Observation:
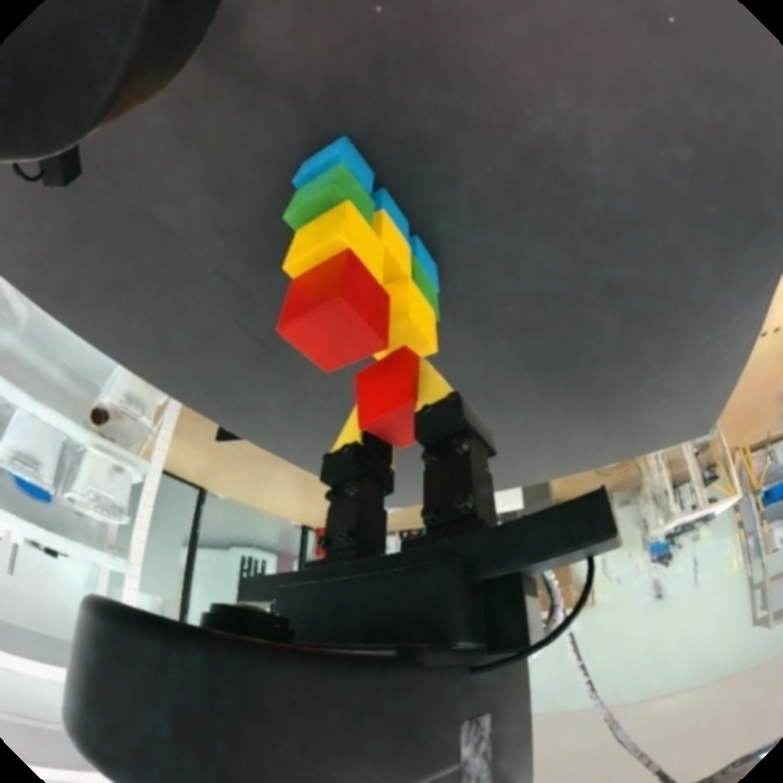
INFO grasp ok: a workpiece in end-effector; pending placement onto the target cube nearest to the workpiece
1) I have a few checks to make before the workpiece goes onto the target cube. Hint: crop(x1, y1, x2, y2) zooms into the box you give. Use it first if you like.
crop(300, 290, 470, 460)
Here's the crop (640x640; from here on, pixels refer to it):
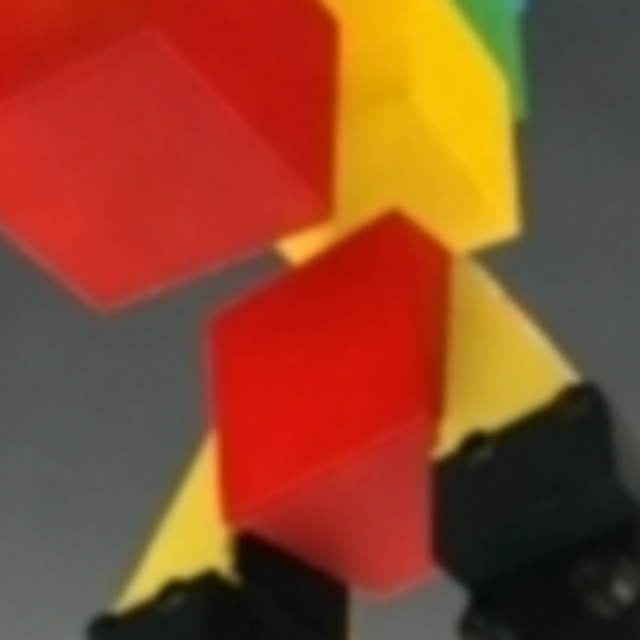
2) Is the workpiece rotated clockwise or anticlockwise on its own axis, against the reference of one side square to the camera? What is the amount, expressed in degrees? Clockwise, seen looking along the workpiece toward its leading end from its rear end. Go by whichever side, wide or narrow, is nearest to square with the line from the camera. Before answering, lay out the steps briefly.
Across its leading end, its midline runs from (281, 365) to (469, 258)
Square to the camera, that would run from (254, 331) to (489, 296)
So it's rolled about 33° anticlockwise
Final answer: 33° anticlockwise
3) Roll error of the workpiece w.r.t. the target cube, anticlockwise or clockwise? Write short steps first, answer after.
Across its leading end, its midline runs from (281, 365) to (469, 258)
Matched to the target cube, that would run from (272, 358) to (478, 267)
So it's rolled about 8° anticlockwise
Final answer: anticlockwise
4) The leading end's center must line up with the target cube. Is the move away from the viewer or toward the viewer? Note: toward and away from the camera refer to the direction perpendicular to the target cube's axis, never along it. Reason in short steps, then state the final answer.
Leading end at (372, 314), target cube at (367, 207)
Gap along the axis ≈ 13.9 mm
Pushed straight on, it lands at (372, 228)
Its miss has a component of 21.1 px away from the viewer
Scale that way ≈ 4.94 px/mm
Offset = 21.1 / 4.94 = 4.3 mm
Final answer: toward
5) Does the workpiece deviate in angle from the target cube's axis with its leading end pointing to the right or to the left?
left
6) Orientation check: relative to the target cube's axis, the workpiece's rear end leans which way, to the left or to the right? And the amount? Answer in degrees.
7° right
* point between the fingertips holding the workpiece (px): (399, 363)
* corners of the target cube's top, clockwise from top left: (204, 178), (414, 94), (522, 236), (327, 302)
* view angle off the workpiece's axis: 53°
